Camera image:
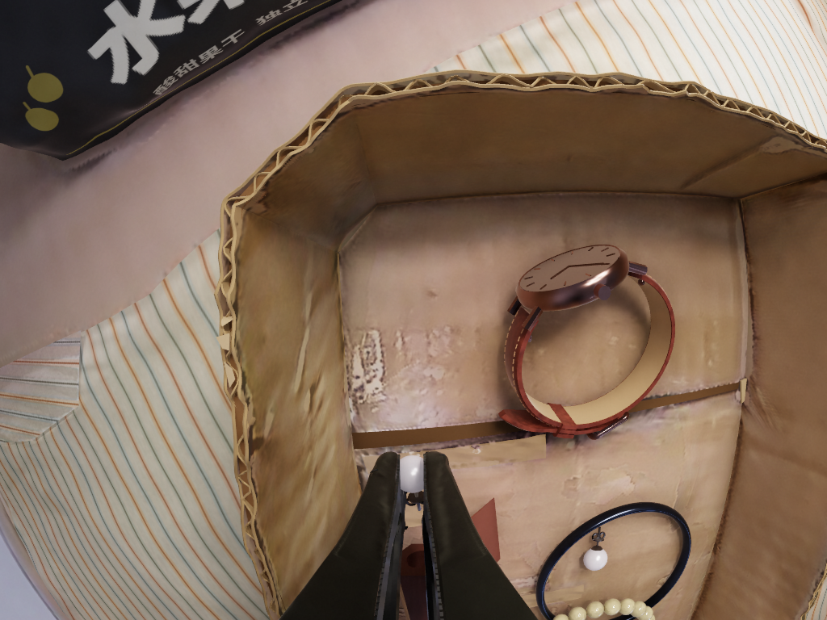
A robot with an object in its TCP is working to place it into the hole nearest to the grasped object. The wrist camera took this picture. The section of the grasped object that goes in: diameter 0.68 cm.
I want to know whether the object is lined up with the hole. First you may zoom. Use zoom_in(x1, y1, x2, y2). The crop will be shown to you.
zoom_in(330, 410, 540, 620)
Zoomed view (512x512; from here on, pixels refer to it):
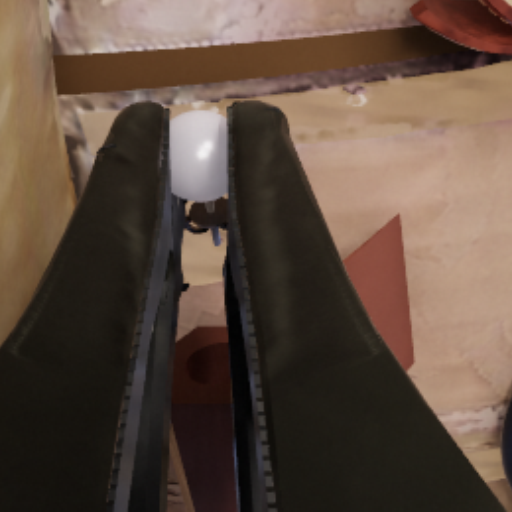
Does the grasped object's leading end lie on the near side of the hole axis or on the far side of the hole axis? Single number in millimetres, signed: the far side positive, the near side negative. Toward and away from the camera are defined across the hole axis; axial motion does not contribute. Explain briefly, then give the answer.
Leading end at (217, 244), hole at (219, 363)
Gap along the axis ≈ 17.9 mm
Pushed straight in, it lands at (241, 367)
Its miss has a component of 8.0 px to the near side
Scale that way ≈ 5.03 px/mm
Offset = 8.0 / 5.03 = 1.6 mm
Answer: -1.6
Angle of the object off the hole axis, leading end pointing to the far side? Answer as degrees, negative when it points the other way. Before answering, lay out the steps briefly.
If it were straight, the object would be seen about 59° from end-on
It's seen about 44° from end-on
Its tail end leans 59 - 44 = 15° to the near side, so its leading end points to the far side
Answer: 15
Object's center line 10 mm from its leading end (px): (204, 180)
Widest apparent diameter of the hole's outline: 70 px
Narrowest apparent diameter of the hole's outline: 41 px
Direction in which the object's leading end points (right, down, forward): [0.14, 0.94, 0.32]
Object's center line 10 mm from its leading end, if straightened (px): (203, 166)
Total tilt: 15°
